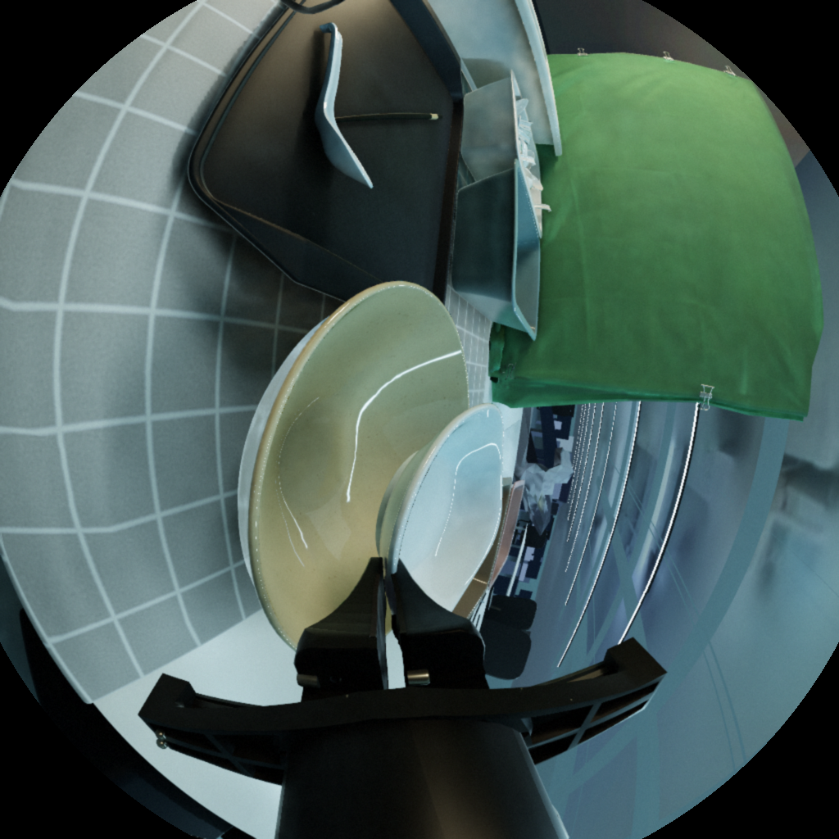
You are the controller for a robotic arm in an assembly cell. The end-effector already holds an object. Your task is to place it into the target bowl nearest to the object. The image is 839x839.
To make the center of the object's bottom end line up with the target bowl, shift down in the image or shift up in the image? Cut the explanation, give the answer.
Up
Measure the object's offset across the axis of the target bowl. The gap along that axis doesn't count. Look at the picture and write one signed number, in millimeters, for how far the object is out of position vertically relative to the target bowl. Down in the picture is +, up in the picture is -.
+14.8 mm
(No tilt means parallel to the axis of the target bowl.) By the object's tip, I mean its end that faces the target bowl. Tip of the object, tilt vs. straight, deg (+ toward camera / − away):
-7.1°
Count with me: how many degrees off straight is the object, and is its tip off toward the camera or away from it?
7.1 degrees, away from the camera.
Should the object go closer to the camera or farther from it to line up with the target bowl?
Closer
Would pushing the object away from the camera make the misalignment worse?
Yes
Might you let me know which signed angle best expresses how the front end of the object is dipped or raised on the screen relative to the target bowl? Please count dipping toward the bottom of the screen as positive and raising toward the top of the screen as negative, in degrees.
-2.4°
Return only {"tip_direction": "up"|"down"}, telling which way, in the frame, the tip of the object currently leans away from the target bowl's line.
{"tip_direction": "up"}
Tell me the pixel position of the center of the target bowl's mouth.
[410, 483]
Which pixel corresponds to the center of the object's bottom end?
[415, 510]
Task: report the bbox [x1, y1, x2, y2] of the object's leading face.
[374, 448, 446, 569]
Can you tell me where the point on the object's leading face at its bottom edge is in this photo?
[397, 569]
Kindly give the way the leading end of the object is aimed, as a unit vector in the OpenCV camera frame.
[-0.84, -0.14, 0.52]
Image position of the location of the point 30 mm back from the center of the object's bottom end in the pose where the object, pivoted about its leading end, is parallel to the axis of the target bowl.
[464, 523]
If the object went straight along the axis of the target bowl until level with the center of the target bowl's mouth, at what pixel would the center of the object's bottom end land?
[408, 508]
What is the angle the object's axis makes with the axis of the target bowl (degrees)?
7.5°
